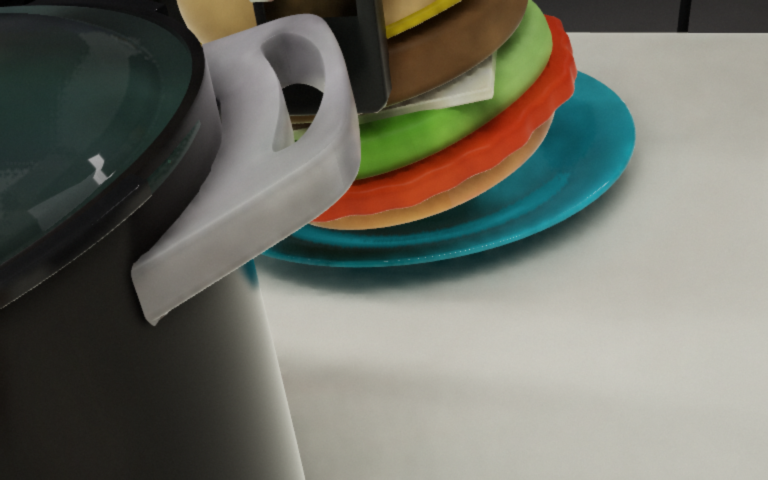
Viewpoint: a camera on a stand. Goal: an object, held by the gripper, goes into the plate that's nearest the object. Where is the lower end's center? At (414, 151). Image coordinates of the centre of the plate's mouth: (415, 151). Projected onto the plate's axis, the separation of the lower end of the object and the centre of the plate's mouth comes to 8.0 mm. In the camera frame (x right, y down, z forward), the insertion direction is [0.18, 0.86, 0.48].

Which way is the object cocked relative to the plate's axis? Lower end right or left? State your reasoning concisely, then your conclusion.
Lower end at (414, 151)
10 mm back along its center line: (400, 112)
If it were straight, that would be at (405, 109)
The difference has a component of 5.8 px left
At about 4.78 px/mm, that's 5.8 / 4.78 = 1.2 mm
Its upper end leans asin(1.2 / 10) = 7° that way, so its lower end points right
Final answer: right
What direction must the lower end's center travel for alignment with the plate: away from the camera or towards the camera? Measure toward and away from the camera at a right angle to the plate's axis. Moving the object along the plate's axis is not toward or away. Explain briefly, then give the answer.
Lower end at (414, 151), plate at (415, 151)
Gap along the axis ≈ 8.0 mm
Pushed straight in, it lands at (420, 184)
Its miss has a component of 32.9 px towards the camera
Scale that way ≈ 2.01 px/mm
Offset = 32.9 / 2.01 = 16.4 mm
Final answer: away
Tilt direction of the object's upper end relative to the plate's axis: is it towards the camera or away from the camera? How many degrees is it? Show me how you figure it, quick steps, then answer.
If it were straight, the object would be seen about 64° from end-on
It's seen about 61° from end-on
Its upper end leans 64 - 61 = 3° towards the camera, so its lower end points away from the camera
Final answer: 3° towards
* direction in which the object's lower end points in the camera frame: [0.30, 0.80, 0.53]
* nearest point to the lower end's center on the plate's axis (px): (409, 120)
